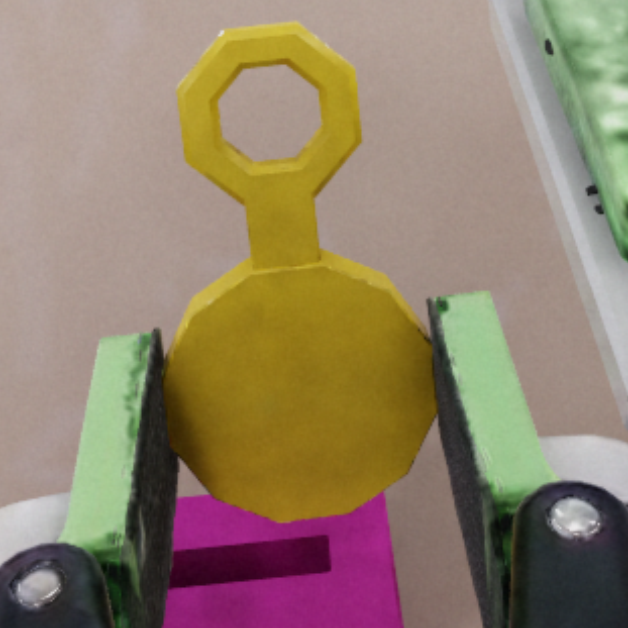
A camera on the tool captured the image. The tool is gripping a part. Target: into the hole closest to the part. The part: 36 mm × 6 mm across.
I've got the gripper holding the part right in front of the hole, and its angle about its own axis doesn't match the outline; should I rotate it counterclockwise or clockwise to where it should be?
Rotate it 1.6° clockwise.
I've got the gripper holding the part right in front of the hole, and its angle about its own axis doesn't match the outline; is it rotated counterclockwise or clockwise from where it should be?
It's rotated 1.6° counterclockwise from where it should be.
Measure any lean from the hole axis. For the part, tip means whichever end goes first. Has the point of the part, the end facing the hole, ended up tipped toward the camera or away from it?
Toward the camera
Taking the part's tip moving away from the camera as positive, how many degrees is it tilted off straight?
-10.4°
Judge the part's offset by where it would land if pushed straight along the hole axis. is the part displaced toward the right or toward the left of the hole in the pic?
toward the right
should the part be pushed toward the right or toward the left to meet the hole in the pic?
toward the left
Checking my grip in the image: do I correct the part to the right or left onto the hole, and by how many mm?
Left, 16.7 mm
